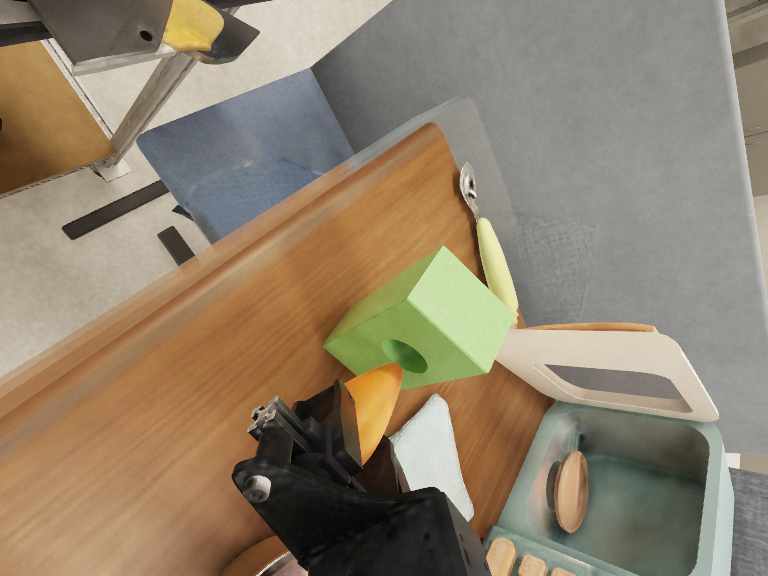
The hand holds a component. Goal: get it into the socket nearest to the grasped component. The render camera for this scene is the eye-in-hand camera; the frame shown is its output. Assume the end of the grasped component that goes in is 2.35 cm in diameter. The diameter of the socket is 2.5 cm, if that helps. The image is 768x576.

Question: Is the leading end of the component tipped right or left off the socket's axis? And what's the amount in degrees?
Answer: Right, 8°
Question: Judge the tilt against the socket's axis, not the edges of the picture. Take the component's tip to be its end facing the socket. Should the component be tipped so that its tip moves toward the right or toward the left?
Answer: Its tip should move toward the left.
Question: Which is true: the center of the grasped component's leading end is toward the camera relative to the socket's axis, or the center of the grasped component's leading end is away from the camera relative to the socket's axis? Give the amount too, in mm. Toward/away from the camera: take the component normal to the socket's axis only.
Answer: Away, 3 mm
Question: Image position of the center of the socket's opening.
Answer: [404, 356]
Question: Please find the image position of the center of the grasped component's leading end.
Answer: [398, 365]
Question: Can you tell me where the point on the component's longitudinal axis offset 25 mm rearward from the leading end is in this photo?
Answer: [365, 403]
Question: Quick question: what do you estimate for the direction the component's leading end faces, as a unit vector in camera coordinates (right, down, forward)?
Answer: [0.62, -0.60, 0.51]
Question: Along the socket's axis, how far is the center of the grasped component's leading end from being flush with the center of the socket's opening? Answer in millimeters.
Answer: 4 mm
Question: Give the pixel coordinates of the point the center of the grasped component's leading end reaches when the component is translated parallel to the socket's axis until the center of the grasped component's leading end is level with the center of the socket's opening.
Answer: [402, 358]
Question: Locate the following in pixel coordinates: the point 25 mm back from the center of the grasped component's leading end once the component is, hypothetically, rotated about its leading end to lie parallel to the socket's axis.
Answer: [371, 408]
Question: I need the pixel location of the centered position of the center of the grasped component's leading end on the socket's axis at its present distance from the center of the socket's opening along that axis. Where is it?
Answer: [400, 363]
